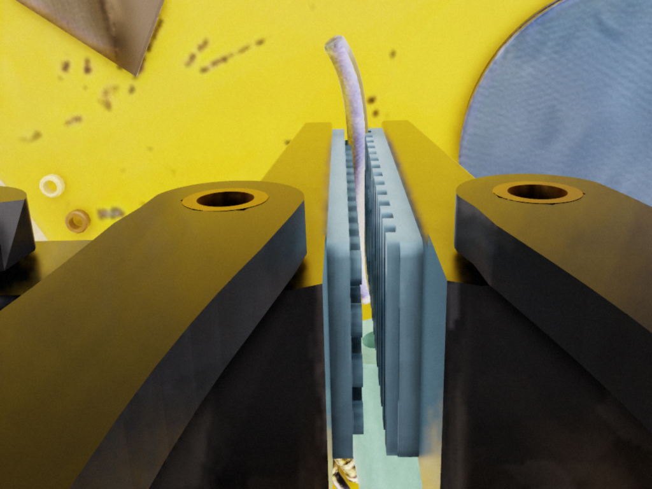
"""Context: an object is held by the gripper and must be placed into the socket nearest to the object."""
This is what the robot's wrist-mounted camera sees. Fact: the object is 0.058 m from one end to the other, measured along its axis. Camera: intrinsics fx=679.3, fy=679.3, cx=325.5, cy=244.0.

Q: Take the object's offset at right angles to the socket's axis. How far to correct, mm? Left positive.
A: -2.5 mm
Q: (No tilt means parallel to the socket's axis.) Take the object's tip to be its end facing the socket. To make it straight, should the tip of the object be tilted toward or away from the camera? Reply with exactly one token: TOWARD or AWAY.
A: TOWARD
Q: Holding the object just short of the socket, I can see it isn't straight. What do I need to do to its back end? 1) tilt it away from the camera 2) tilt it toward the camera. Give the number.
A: 1
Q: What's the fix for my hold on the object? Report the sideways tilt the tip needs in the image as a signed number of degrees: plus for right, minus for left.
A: 4°
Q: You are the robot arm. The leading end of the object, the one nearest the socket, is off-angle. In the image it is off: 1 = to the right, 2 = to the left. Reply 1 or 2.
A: 2
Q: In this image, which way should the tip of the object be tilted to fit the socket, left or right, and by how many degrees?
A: Right, 4 degrees
